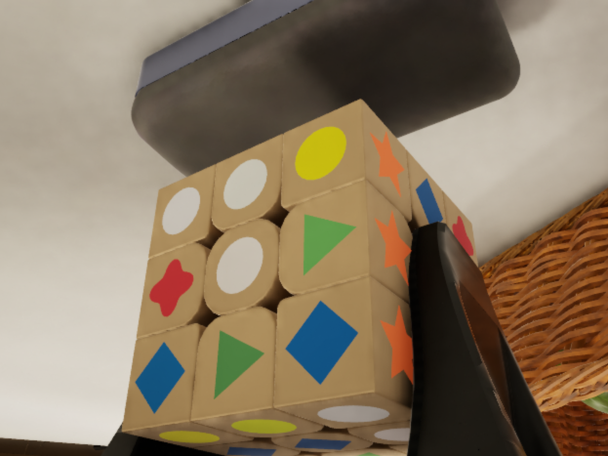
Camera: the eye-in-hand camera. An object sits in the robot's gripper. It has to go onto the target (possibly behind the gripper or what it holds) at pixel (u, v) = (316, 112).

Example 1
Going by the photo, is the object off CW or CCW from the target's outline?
It's off 4.9° CCW.
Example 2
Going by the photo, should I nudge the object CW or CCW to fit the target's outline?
Nudge it 4.9° CW.
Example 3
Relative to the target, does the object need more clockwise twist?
Yes.
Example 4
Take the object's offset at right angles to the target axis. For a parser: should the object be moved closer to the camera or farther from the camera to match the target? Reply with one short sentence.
It should be moved farther from the camera.
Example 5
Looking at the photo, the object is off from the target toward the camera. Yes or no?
Yes
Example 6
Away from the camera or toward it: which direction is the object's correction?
Away from the camera.
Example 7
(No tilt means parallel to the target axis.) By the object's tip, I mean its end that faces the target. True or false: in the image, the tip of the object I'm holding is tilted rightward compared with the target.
True
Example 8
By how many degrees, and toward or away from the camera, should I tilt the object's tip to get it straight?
2.2 degrees, away from the camera.
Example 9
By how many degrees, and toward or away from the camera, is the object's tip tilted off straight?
2.2 degrees, toward the camera.
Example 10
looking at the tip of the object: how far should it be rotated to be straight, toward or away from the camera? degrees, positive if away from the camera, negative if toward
+2.2°
